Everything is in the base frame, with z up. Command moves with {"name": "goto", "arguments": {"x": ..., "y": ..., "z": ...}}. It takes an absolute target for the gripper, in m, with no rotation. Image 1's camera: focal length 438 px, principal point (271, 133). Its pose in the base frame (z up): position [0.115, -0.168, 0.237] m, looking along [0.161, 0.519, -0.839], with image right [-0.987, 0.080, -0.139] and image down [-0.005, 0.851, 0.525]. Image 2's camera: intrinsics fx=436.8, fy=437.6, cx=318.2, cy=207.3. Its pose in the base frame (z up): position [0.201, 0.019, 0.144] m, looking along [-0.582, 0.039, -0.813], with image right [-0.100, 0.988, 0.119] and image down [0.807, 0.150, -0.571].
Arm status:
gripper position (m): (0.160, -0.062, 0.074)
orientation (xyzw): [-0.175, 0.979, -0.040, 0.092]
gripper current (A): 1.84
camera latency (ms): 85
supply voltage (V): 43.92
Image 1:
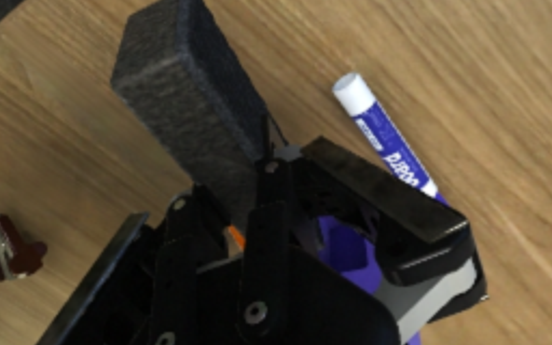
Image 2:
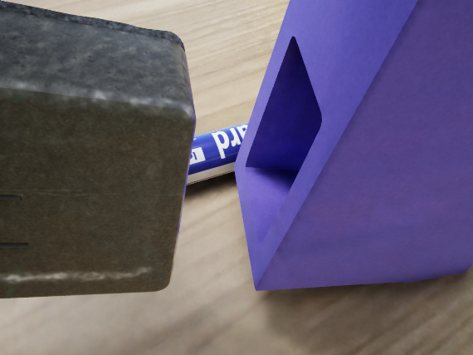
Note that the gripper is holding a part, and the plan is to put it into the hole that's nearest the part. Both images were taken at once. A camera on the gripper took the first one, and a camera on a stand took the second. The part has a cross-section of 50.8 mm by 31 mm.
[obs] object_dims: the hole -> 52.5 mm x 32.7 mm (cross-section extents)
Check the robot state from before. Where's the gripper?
(0.160, -0.062, 0.074)
